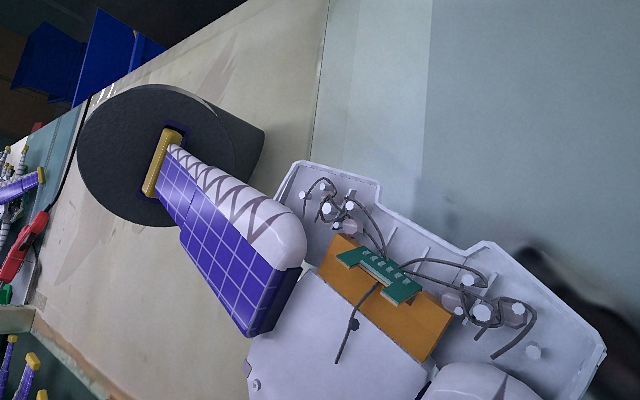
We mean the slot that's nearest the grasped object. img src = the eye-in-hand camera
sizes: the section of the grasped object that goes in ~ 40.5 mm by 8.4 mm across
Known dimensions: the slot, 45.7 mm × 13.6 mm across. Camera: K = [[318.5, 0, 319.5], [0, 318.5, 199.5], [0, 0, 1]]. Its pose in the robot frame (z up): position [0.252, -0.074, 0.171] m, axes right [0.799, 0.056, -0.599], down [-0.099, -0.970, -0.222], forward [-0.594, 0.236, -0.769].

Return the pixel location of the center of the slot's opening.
(163, 163)
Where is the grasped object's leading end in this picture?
(158, 160)
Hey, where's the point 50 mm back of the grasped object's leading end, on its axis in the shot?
(197, 199)
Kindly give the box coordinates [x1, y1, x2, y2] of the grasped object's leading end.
[139, 126, 176, 192]
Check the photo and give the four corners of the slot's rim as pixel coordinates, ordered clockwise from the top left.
(165, 123), (189, 133), (162, 200), (138, 193)
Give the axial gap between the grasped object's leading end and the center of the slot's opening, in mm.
2.6 mm
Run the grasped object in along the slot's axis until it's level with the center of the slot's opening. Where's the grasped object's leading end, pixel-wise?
(158, 159)
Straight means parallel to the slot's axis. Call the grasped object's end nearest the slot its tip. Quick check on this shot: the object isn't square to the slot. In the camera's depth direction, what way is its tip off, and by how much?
Toward the camera, 4°
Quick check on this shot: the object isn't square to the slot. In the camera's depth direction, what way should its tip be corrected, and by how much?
Away from the camera, 4°
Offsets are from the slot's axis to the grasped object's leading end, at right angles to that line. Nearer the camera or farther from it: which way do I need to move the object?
Farther from it.
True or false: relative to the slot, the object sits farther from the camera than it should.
False
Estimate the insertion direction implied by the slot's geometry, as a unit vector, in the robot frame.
[-0.77, 0.53, -0.35]
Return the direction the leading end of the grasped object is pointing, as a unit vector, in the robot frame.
[-0.84, 0.54, 0.07]
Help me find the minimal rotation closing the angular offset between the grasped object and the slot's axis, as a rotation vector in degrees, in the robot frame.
[-13, -21, -2]
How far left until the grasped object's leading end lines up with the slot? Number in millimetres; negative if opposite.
-3.0
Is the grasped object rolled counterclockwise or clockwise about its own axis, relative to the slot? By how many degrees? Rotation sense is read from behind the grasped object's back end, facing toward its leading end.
counterclockwise, 1°
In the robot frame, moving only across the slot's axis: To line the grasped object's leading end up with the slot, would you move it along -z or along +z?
-z
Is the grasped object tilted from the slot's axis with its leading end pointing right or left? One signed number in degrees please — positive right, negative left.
-24
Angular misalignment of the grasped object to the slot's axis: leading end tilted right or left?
left
